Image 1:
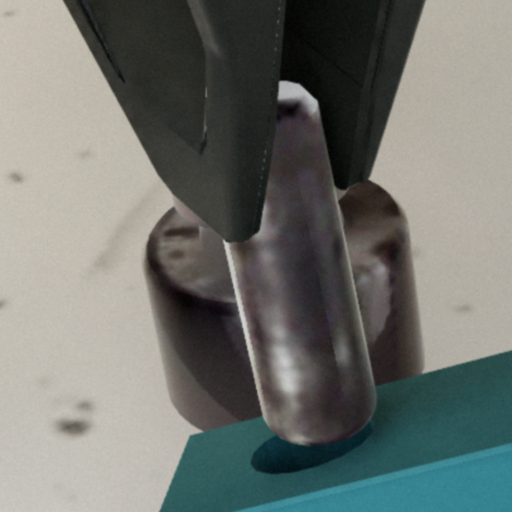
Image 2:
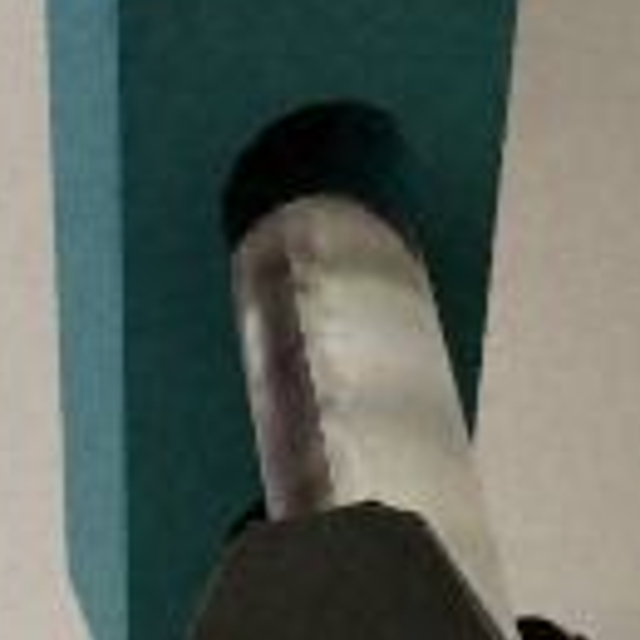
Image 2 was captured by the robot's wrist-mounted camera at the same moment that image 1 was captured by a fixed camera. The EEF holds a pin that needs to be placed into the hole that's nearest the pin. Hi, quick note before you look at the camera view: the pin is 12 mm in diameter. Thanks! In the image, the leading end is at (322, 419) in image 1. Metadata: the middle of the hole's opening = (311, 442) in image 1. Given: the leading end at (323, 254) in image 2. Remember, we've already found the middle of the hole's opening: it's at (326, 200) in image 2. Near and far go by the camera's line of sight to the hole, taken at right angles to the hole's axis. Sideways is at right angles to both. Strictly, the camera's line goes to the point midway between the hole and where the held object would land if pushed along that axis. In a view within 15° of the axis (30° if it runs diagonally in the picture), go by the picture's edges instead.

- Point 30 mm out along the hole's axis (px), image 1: (215, 189)
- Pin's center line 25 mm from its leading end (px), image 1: (278, 212)
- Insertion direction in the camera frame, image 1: [0.37, 0.92, 0.13]
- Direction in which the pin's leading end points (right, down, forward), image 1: [0.25, 0.91, 0.34]
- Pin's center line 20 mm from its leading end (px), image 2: (372, 485)
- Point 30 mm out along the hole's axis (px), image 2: (501, 474)
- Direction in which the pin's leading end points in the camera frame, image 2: [-0.19, -0.74, 0.64]
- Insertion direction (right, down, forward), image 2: [-0.37, -0.60, 0.71]
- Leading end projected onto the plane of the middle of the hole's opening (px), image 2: (310, 233)
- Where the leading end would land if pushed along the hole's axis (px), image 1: (330, 441)
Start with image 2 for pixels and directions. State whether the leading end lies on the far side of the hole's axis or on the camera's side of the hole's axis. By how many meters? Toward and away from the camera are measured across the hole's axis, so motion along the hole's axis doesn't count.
Far side, 0.0014 m
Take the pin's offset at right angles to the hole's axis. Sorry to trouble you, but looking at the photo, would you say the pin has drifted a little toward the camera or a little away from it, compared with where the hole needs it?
away
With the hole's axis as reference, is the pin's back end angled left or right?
Left
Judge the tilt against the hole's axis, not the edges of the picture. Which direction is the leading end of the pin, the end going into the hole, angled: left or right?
right
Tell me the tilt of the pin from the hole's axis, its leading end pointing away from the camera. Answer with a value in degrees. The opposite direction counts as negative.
-4
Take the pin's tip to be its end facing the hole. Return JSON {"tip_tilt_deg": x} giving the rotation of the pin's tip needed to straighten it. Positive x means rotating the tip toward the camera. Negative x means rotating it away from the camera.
{"tip_tilt_deg": -4}
